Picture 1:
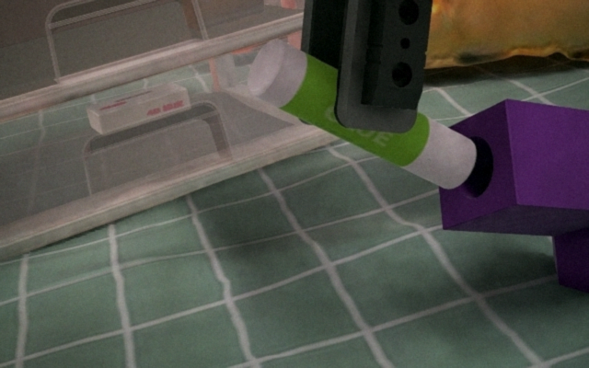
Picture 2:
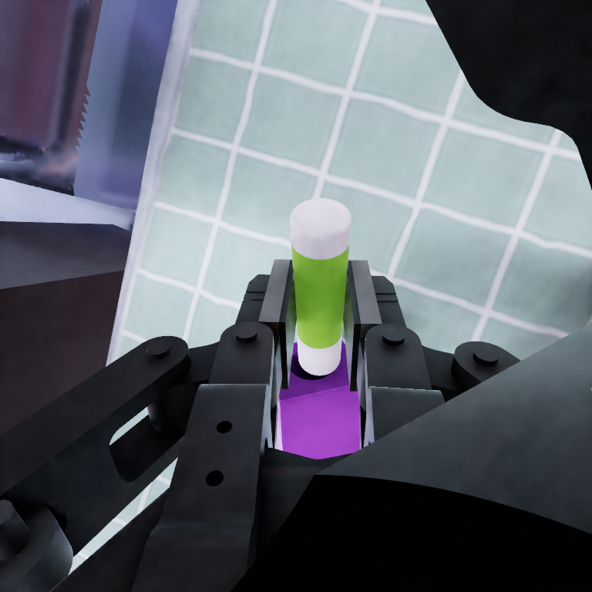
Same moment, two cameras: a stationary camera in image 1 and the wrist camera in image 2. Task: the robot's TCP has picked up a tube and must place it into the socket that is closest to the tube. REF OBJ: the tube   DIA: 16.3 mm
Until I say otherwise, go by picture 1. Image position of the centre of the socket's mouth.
(473, 167)
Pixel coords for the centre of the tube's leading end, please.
(458, 164)
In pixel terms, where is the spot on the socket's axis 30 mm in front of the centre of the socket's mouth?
(388, 158)
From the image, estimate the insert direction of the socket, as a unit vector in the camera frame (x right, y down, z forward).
[0.88, 0.07, 0.47]
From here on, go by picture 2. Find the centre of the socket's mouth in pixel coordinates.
(311, 363)
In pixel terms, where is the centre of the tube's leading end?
(319, 358)
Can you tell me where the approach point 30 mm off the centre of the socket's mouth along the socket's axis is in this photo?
(311, 300)
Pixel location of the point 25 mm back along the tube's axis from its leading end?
(319, 318)
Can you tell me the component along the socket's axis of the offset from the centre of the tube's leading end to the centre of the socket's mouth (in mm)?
3.3
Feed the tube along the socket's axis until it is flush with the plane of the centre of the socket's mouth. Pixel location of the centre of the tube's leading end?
(319, 364)
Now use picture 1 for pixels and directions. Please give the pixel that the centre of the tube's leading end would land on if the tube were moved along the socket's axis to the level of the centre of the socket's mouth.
(466, 165)
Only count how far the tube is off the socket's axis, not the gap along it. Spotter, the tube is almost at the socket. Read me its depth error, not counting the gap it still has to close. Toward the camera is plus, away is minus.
-3.0 mm
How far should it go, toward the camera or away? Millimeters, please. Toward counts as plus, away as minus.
+3.0 mm
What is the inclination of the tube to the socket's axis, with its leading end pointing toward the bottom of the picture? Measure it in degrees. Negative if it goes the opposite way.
+17
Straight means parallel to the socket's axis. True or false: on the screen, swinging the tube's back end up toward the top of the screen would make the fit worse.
True
